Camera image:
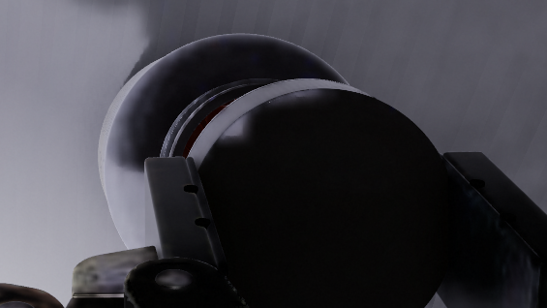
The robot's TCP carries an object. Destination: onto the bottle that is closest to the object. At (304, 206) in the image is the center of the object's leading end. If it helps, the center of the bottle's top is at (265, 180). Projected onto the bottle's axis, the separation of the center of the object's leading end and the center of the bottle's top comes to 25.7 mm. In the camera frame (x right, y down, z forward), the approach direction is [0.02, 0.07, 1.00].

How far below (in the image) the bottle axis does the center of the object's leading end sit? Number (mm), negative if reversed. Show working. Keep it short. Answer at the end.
Leading end at (304, 206), bottle at (265, 180)
Gap along the axis ≈ 25.7 mm
Pushed straight on, it lands at (274, 192)
Its miss has a component of 11.9 px toward the bottom of the picture
Scale that way ≈ 5.63 px/mm
Offset = 11.9 / 5.63 = 2.1 mm
=> 2.1

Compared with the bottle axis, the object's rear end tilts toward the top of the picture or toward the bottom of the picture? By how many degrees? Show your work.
Leading end at (304, 206)
10 mm back along its center line: (320, 221)
If it were straight, that would be at (319, 213)
The difference has a component of 8.8 px toward the bottom of the picture
At about 6.92 px/mm, that's 8.8 / 6.92 = 1.3 mm
Its rear end leans asin(1.3 / 10) = 7° that way, so its leading end points toward the top of the picture
=> down, 7 deg

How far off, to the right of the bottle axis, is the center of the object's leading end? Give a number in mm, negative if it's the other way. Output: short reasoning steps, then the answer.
Leading end at (304, 206), bottle at (265, 180)
Gap along the axis ≈ 25.7 mm
Pushed straight on, it lands at (274, 192)
Its miss has a component of 8.4 px right
Scale that way ≈ 5.61 px/mm
Offset = 8.4 / 5.61 = 1.5 mm
=> 1.5
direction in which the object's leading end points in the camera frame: [0.00, -0.06, 1.00]
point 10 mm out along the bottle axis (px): (276, 185)
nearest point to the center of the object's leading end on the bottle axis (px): (295, 192)
